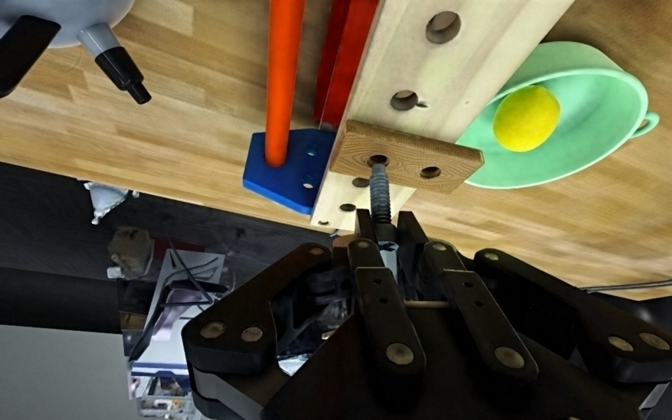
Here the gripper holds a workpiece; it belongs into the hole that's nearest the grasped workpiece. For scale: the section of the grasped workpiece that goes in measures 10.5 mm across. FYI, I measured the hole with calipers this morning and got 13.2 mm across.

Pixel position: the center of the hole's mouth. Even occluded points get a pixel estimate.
(378, 162)
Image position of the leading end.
(378, 167)
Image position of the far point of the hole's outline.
(378, 168)
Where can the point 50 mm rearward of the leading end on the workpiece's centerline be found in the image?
(382, 243)
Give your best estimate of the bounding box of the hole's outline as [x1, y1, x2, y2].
[367, 155, 388, 168]
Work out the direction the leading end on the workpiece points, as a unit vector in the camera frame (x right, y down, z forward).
[0.02, -0.88, 0.48]
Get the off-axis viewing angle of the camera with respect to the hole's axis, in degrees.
53 deg
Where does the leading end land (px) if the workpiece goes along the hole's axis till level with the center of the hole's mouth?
(378, 159)
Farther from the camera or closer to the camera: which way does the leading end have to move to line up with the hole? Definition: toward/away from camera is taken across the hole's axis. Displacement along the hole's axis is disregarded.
farther
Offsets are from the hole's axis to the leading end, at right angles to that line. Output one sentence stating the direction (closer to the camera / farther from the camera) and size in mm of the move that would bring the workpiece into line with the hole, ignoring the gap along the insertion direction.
Move it 2.3 mm farther from the camera.
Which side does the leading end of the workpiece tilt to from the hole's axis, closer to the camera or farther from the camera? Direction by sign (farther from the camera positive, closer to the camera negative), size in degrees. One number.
0
